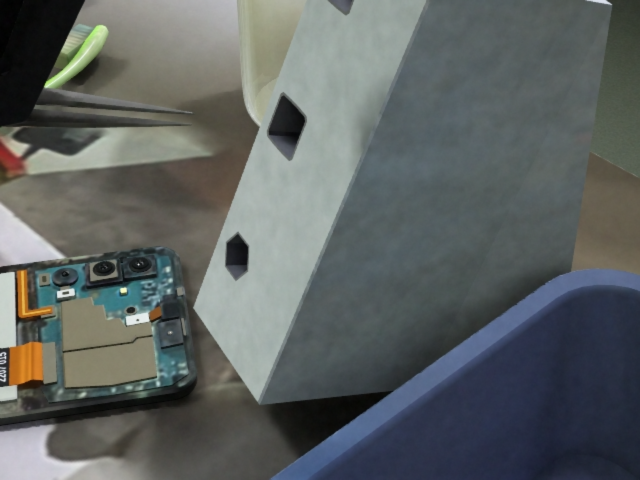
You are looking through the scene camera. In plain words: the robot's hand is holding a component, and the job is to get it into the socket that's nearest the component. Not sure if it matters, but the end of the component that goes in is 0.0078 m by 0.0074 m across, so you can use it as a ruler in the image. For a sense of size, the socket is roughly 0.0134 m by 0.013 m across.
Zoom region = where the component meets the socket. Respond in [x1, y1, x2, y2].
[70, 0, 400, 330]
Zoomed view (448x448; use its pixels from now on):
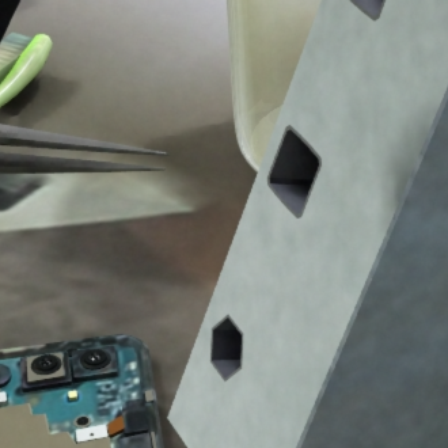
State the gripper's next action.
Swing the component's back end 3° away from the camera, pivoting on its leading end. Roll it 5° clockwise, as seen from its back end. Move the component 3 mm away from the camera. Then push it straight in.
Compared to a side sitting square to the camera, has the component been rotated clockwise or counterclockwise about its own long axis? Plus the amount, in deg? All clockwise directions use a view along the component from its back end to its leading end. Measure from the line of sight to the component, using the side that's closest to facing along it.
clockwise, 23°
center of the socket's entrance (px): [293, 171]
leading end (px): [166, 161]
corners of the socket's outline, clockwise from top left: [288, 126], [321, 160], [298, 217], [267, 182]
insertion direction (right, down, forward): [0.80, -0.01, 0.60]
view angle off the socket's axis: 55°
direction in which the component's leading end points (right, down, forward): [0.77, 0.00, 0.63]
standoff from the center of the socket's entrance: 31 mm
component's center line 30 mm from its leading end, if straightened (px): [18, 152]
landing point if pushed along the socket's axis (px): [301, 170]
